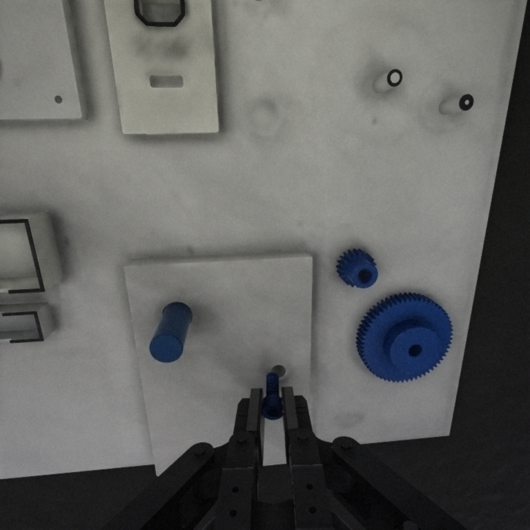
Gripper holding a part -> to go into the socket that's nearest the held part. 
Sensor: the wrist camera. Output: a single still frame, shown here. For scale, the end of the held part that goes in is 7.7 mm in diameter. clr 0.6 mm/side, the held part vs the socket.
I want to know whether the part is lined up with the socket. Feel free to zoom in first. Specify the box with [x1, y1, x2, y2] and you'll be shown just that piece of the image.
[240, 330, 340, 430]
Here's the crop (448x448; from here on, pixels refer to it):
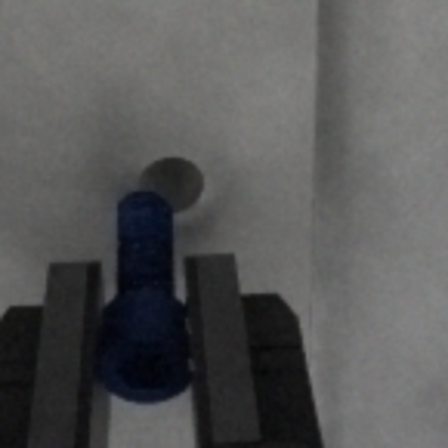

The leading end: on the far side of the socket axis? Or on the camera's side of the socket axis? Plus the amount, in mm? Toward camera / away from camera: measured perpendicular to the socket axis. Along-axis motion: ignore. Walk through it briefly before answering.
Leading end at (145, 209), socket at (171, 186)
Gap along the axis ≈ 1.3 mm
Pushed straight in, it lands at (144, 204)
Its miss has a component of 11.5 px away from the camera
Scale that way ≈ 6.09 px/mm
Offset = 11.5 / 6.09 = 1.9 mm
Answer: 1.9 mm to the far side

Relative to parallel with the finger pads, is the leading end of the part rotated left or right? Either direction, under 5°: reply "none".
none

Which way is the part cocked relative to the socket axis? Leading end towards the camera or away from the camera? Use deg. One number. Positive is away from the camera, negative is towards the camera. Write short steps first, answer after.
Leading end at (145, 209)
20 mm back along its center line: (145, 329)
If it were straight, that would be at (163, 306)
The difference has a component of 20.5 px away from the camera
At about 6.5 px/mm, that's 20.5 / 6.5 = 3.2 mm
Its rear end leans asin(3.2 / 20) = 9° that way, so its leading end points towards the camera
Answer: -9

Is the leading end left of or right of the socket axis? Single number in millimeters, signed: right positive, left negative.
-4.2

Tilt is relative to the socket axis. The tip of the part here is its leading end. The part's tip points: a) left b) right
b

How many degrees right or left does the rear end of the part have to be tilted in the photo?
8° right.

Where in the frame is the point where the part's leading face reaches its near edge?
(140, 188)

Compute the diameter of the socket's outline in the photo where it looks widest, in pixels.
65

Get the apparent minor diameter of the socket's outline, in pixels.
55

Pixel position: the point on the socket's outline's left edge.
(139, 193)

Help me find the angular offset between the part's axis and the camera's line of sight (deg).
46

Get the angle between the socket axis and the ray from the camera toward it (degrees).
36

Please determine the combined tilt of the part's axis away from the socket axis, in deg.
12
